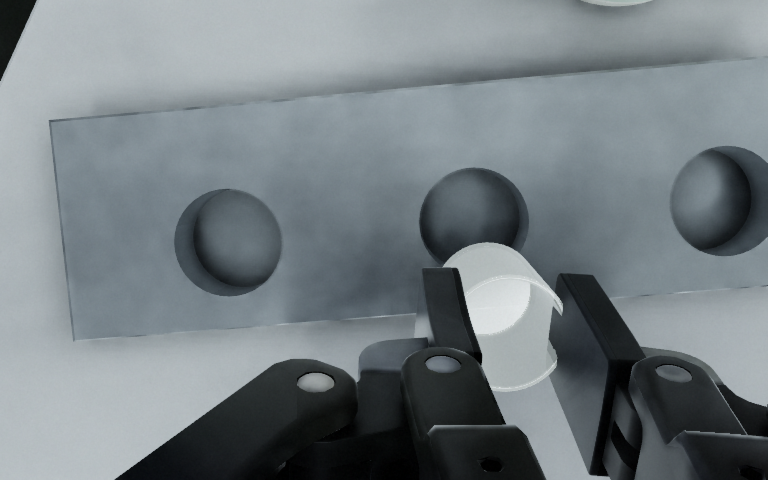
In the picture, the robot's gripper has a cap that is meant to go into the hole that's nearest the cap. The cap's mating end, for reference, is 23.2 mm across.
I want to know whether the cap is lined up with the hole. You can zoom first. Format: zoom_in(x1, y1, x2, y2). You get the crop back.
zoom_in(250, 40, 690, 480)
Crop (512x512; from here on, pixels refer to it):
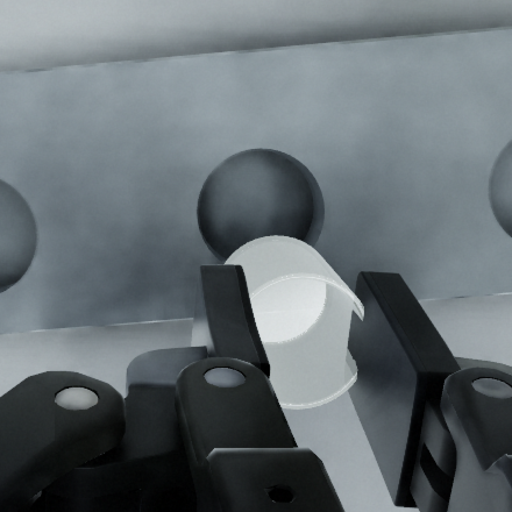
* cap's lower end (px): [273, 291]
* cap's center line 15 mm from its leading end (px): [286, 316]
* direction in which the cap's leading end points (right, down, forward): [-0.04, -0.24, 0.97]
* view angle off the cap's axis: 19°
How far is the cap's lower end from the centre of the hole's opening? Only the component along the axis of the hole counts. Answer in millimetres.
Can't tell exactly when looking along the axis: roughly 0 to 10 mm. A look from the side would help.
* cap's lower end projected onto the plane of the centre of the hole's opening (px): [271, 288]
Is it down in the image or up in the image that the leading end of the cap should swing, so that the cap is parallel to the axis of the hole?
down
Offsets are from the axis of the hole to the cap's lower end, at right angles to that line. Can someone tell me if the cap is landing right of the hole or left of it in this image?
It's landing right of it.
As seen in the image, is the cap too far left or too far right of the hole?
Too far right
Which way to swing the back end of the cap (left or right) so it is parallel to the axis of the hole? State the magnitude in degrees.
4° left
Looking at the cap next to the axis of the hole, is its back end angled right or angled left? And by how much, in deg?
4° right
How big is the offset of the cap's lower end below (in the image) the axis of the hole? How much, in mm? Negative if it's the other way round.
15.0
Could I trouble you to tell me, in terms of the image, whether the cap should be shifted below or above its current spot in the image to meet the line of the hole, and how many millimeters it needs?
Above, 15.0 mm
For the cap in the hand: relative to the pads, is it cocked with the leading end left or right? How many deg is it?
0°
